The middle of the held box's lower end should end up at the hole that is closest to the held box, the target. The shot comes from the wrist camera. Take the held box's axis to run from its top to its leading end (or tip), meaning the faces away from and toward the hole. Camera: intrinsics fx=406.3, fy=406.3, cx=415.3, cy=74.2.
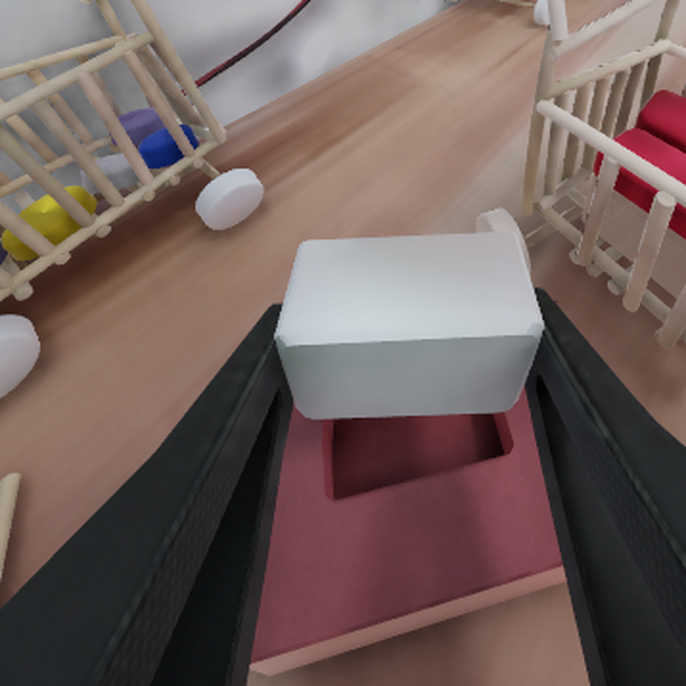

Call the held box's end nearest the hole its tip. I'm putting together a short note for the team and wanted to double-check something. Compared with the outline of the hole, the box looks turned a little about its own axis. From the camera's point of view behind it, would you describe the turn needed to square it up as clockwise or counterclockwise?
Counterclockwise

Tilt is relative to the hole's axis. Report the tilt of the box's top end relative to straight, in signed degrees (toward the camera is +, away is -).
-4°
